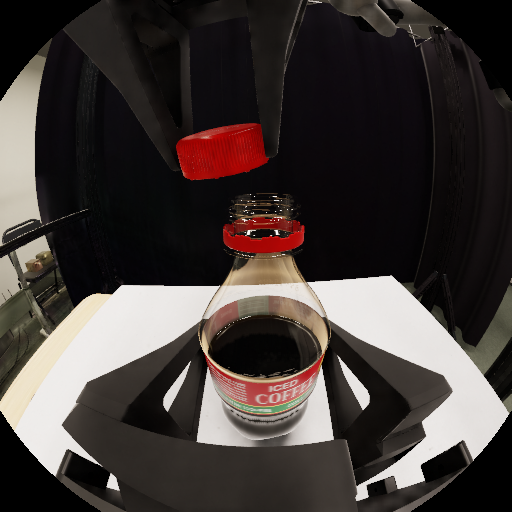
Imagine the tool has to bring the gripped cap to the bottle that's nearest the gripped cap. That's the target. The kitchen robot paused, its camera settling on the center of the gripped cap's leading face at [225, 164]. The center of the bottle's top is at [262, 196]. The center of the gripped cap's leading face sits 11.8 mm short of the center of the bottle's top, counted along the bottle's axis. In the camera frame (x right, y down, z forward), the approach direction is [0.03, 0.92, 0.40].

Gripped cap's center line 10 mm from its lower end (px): [220, 137]
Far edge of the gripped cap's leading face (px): [227, 155]
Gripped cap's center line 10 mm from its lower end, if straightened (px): [224, 136]
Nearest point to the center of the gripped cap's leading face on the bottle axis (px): [262, 163]
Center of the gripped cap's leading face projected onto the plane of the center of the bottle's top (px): [227, 197]

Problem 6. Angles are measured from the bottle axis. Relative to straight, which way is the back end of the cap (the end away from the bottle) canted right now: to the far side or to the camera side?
Camera side

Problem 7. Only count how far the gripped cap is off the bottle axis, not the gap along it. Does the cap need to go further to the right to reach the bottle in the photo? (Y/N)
Y

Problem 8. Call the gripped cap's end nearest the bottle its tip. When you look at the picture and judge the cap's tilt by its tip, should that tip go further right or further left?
The tip should go further left.

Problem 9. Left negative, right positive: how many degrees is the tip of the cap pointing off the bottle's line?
7°

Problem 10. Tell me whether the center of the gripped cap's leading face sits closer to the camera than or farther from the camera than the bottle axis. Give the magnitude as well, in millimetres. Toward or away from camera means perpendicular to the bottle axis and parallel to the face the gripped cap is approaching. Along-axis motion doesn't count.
Unclear from this view: somewhere between 2 mm closer and 9 mm farther. I'd look again from closer, or from another side.
